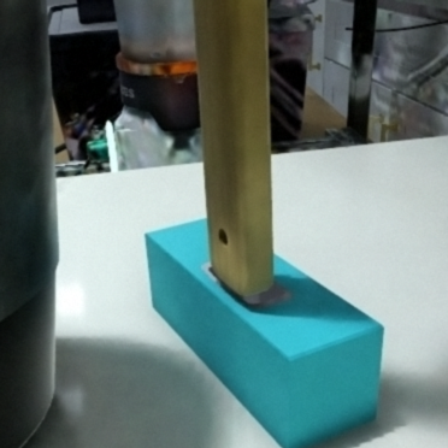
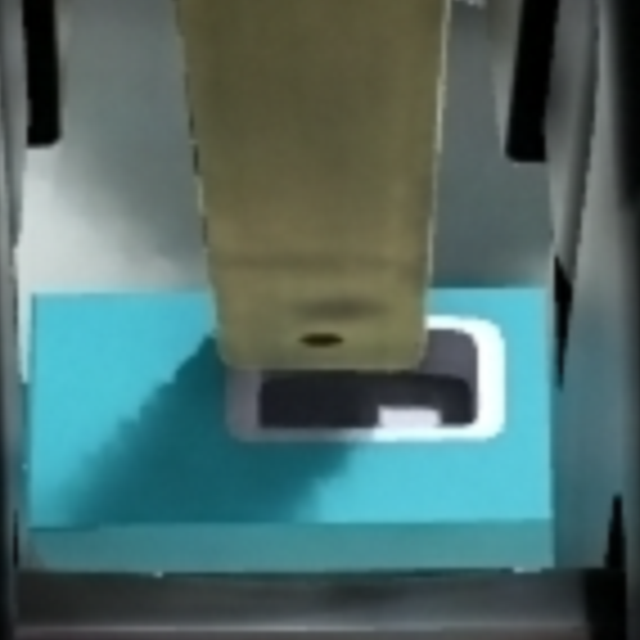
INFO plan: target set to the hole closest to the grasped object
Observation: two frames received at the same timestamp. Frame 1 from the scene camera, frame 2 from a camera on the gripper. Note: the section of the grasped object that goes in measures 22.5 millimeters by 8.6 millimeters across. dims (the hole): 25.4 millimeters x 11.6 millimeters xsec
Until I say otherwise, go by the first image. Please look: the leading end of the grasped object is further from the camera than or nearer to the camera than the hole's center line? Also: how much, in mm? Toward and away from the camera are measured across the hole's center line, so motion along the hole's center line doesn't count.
Nearer, 6.0 mm
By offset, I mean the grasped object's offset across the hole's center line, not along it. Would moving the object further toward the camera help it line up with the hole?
No
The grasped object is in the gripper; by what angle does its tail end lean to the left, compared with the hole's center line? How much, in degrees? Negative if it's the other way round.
1
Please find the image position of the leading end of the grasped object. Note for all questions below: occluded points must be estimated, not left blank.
(239, 282)
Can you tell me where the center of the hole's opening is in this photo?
(243, 280)
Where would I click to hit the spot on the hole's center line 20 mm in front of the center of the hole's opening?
(241, 212)
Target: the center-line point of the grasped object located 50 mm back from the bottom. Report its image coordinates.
(228, 89)
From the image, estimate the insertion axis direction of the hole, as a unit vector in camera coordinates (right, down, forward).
[0.07, 0.88, 0.48]
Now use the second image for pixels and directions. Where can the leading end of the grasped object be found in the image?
(322, 337)
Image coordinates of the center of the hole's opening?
(364, 377)
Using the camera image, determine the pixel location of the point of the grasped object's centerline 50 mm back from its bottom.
(319, 198)
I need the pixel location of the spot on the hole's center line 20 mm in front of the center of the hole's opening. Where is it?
(363, 332)
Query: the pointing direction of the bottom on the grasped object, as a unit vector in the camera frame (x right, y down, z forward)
[0.00, 0.38, 0.93]
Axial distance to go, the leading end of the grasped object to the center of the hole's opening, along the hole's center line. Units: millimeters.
2.5 mm
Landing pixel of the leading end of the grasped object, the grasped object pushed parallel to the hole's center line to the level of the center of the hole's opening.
(322, 343)
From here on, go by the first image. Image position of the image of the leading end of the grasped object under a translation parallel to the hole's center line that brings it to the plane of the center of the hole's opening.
(239, 291)
